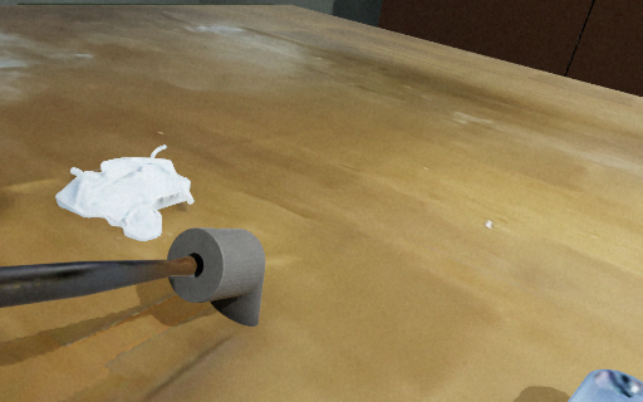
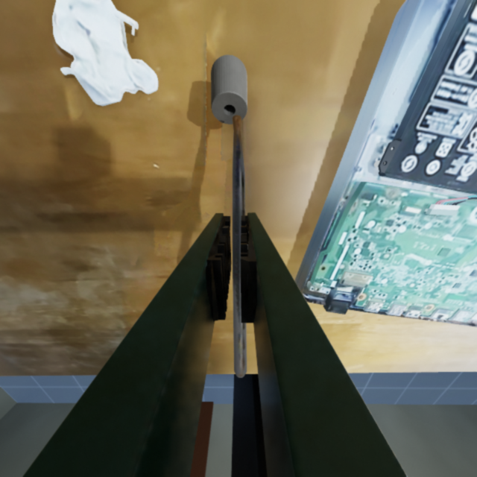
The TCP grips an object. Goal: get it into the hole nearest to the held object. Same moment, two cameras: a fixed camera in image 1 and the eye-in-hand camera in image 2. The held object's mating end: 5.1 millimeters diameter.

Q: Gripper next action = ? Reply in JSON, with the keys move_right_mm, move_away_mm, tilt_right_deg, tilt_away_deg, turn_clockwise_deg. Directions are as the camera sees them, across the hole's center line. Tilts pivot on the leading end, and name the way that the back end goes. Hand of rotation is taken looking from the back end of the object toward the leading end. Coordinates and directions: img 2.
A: {"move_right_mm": -4.1, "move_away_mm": 2.5, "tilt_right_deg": 0, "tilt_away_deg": -1, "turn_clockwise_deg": 0}
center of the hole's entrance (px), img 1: (193, 265)
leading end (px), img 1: (189, 265)
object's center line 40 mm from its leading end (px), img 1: (39, 282)
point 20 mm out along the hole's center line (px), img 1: (136, 269)
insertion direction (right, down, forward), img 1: [0.46, 0.06, 0.88]
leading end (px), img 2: (236, 118)
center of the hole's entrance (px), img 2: (229, 110)
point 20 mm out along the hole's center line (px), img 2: (229, 144)
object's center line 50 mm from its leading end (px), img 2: (238, 207)
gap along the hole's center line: 7.1 mm
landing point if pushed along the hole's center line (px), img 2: (236, 106)
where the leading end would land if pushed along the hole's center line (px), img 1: (207, 264)
